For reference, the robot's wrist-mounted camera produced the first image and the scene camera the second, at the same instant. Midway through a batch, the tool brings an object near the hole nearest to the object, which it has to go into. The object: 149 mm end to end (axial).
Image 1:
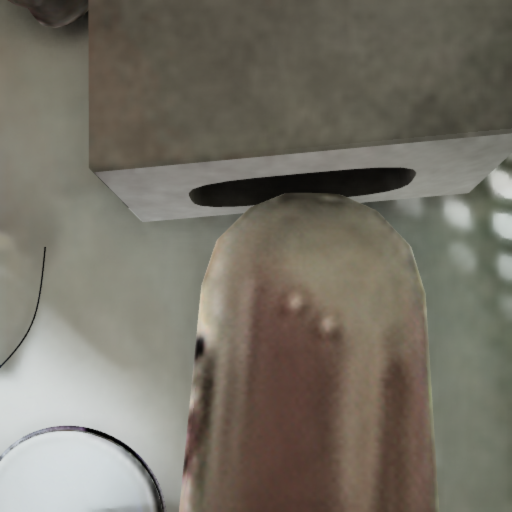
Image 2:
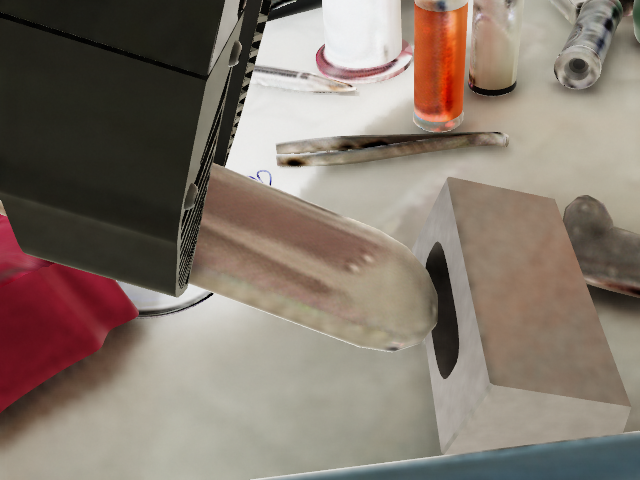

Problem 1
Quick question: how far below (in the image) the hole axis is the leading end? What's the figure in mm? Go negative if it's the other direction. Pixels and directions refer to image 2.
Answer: 1.1

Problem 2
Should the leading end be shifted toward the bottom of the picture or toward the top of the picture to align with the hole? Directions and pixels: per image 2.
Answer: Up

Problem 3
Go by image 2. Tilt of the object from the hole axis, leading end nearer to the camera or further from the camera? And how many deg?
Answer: Further, 0.7°

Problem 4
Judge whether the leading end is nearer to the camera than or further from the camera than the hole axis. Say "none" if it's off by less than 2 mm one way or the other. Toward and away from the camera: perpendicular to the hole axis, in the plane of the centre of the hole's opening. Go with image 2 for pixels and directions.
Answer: none

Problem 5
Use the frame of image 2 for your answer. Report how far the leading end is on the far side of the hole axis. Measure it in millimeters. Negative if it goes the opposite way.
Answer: -1.4

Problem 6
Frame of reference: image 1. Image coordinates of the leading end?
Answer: [312, 197]

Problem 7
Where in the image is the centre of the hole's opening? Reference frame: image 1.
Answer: [301, 188]

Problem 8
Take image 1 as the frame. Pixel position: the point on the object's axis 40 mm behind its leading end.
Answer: [307, 459]

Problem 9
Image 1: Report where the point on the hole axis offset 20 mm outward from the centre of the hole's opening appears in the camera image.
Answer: [313, 308]

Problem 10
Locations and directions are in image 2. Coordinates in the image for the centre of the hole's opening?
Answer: [440, 306]

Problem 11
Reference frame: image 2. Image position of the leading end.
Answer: [434, 310]

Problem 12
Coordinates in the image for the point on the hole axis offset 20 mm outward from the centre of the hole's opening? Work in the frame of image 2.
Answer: [357, 291]

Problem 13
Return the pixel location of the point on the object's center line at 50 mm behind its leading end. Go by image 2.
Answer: [228, 229]

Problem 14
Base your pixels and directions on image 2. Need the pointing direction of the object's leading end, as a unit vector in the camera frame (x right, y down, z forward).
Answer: [0.91, 0.36, 0.18]

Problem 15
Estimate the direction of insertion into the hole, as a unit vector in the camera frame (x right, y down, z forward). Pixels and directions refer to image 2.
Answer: [0.97, 0.18, 0.18]

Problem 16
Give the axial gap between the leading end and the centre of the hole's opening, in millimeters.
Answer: 1.7 mm

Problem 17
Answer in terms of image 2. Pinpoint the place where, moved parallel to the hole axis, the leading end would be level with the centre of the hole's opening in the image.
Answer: [441, 311]

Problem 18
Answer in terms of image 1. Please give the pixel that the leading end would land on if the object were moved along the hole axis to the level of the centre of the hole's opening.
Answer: [311, 187]

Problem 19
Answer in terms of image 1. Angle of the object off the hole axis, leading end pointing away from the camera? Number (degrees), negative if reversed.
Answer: 8.5

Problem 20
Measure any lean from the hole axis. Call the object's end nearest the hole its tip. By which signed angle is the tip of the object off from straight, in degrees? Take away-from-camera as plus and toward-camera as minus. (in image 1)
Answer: +8.5°
